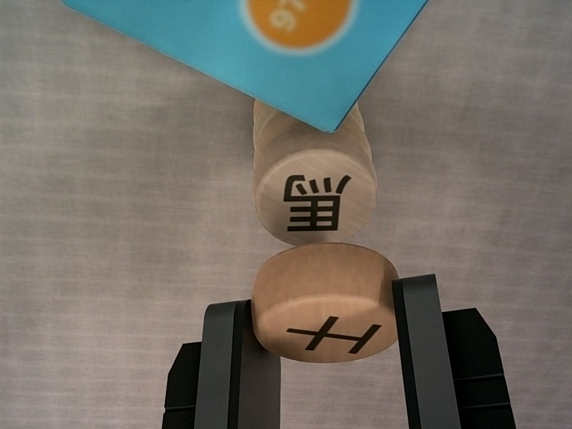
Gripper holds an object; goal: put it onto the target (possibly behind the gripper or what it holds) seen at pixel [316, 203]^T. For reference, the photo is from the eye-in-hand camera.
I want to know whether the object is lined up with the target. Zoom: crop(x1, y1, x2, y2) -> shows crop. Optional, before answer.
crop(210, 70, 480, 340)
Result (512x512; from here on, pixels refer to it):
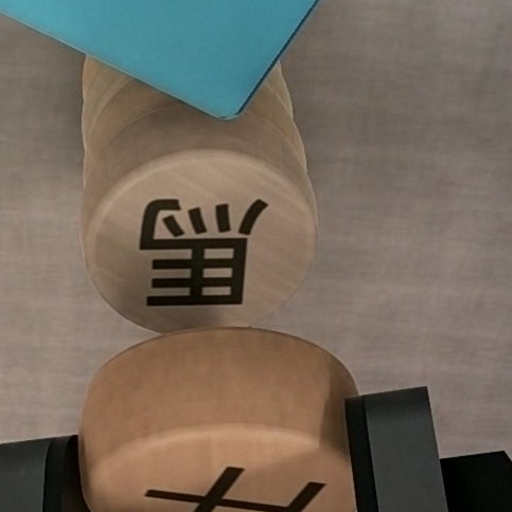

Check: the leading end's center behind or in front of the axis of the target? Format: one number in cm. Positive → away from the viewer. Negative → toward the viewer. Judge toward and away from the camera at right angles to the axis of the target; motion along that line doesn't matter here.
-0.01

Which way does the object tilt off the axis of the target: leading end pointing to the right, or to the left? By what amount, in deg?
5 deg right

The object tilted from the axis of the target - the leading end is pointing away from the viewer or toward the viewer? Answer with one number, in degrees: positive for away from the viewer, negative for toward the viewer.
-16

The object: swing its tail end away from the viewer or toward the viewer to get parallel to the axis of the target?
Toward

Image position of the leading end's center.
(219, 395)

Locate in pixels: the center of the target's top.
(201, 252)

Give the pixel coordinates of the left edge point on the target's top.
(84, 269)

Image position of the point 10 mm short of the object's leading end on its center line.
(224, 497)

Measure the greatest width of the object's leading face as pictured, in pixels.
272

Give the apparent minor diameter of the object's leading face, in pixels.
138

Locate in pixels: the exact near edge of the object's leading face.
(206, 321)

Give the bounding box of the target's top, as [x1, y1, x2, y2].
[84, 152, 318, 341]

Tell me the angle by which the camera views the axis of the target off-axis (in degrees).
37

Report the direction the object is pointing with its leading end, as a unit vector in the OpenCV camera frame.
[0.00, -0.81, 0.59]

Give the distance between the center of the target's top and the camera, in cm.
13.0 cm

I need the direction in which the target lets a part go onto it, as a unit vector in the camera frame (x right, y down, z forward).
[-0.05, -0.61, 0.79]

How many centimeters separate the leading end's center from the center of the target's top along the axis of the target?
2.15 cm

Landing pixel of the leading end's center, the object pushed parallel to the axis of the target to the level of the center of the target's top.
(200, 252)
